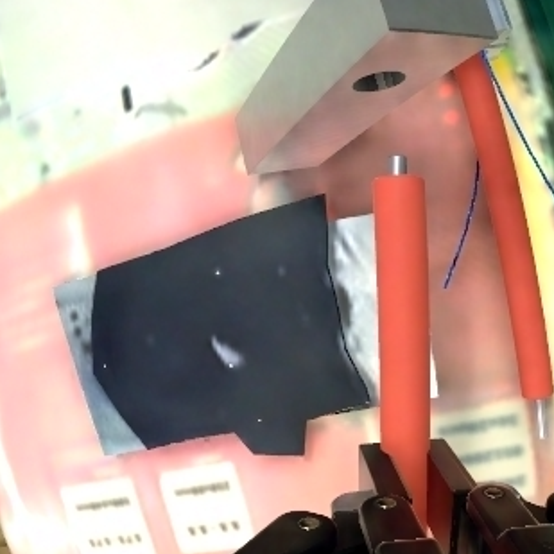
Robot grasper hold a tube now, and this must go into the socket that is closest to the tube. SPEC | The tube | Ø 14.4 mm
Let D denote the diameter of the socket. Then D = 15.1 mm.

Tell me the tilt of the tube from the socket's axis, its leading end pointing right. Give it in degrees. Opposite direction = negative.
10
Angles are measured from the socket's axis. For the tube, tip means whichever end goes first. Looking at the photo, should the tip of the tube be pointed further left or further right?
It should be pointed further left.
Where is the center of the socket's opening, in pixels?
(379, 81)
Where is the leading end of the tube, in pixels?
(397, 156)
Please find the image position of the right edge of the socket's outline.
(406, 76)
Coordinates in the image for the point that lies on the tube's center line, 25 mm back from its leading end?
(401, 243)
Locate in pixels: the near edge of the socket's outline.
(376, 72)
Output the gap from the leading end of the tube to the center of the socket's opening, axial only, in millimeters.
22 mm
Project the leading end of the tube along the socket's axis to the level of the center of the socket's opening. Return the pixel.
(379, 86)
